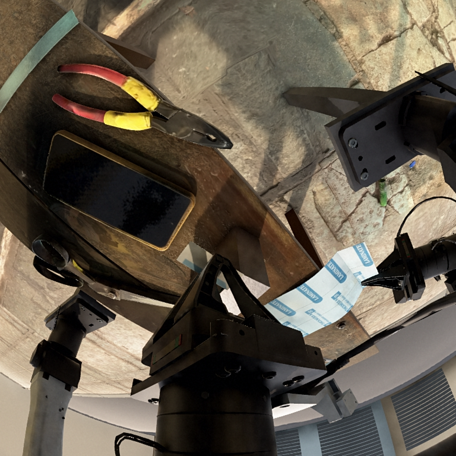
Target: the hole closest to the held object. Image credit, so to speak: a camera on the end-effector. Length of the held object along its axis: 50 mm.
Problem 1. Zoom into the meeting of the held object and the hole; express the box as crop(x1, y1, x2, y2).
crop(140, 230, 260, 350)
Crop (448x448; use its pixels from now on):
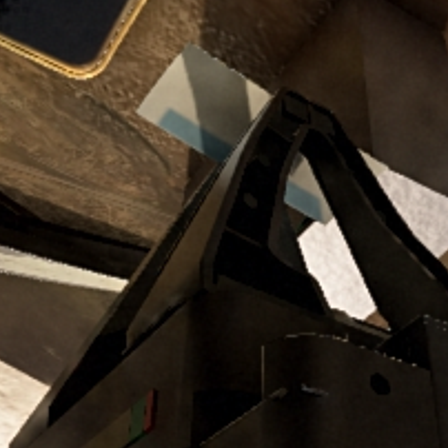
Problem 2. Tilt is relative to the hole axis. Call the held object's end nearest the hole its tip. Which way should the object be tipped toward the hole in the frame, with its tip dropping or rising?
rising
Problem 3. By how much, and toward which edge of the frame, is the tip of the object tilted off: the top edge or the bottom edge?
6° toward the bottom edge
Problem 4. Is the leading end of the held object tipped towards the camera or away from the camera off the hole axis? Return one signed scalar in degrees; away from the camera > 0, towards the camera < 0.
-5
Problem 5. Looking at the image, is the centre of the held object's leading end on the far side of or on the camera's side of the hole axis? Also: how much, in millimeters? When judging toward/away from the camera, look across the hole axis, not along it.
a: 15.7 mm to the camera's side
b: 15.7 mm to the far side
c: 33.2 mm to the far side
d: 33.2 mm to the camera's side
a
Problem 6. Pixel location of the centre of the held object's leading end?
(356, 195)
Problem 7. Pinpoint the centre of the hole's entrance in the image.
(325, 199)
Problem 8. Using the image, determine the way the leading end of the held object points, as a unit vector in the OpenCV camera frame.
[0.80, 0.55, 0.24]
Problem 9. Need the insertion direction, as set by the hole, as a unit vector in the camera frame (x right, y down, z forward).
[0.82, 0.47, 0.33]
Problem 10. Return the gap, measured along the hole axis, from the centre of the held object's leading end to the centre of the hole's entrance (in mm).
1.0 mm
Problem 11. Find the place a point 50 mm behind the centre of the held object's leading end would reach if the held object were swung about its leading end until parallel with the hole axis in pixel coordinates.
(154, 98)
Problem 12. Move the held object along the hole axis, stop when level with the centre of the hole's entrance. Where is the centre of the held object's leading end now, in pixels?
(360, 197)
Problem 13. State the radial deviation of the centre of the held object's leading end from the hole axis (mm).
16.1 mm
